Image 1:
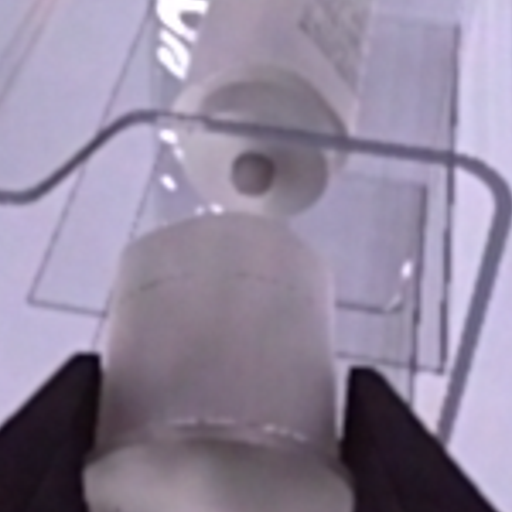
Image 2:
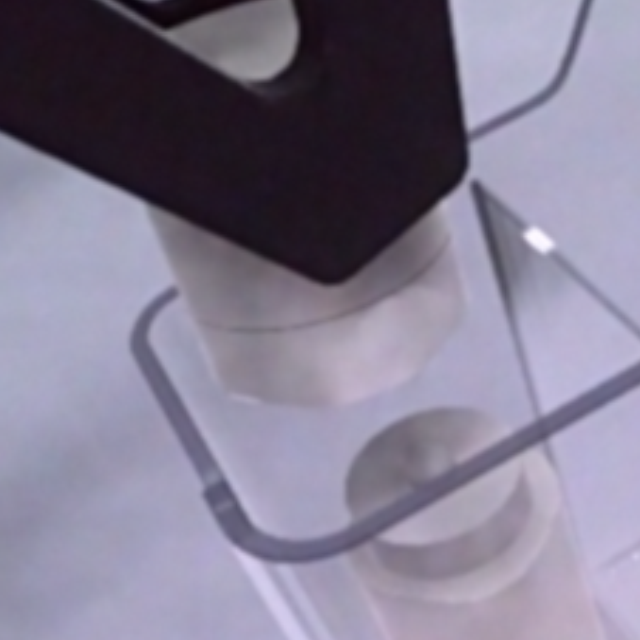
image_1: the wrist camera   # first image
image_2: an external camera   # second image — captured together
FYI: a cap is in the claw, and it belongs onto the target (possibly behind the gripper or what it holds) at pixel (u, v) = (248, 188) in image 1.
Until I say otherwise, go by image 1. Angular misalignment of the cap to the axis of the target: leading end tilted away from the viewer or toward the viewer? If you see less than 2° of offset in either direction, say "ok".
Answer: toward

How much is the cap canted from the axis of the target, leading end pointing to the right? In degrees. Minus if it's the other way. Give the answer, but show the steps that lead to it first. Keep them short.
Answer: Leading end at [223, 277]
20 mm back along its center line: [217, 443]
If it were straight, that would be at [185, 429]
The difference has a component of 33.9 px to the right
At about 10.09 px/mm, that's 33.9 / 10.09 = 3.4 mm
Its back end leans asin(3.4 / 20) = 10° that way, so its leading end points to the left
=> -10

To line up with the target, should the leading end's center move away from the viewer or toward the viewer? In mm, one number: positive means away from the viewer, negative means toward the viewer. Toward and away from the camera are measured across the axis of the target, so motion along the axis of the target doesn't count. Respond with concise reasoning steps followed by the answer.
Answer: Image 1: leading end at [223, 277], target at [248, 188]
Image 2: leading end at [341, 333], target at [422, 447]
Let g be the gap along the axis, d the offset away from image 1's camera, and s the offset to the right in image 1
s ≈ -0.3 mm
In image 1 it looks 10.3 mm out along the axis: 0.71 g + 0.7 d = 10.3
In image 2 it looks -3.1 mm across the axis (right is positive): 1.0 d - 0.07 s = -3.1
Solving: g = 17.6 mm, d = -3.1 mm
=> 3.1
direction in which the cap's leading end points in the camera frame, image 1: [0.06, -0.74, 0.67]
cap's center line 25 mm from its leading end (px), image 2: [251, 62]
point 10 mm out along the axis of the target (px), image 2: [395, 377]
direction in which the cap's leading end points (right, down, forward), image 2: [0.22, 0.76, 0.61]
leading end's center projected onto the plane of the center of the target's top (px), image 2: [395, 462]
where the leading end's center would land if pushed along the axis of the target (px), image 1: [250, 170]

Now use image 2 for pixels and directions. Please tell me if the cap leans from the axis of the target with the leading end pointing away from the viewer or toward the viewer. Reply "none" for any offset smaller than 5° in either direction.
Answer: toward

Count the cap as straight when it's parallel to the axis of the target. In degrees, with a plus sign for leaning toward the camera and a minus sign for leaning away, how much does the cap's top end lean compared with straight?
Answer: -10°
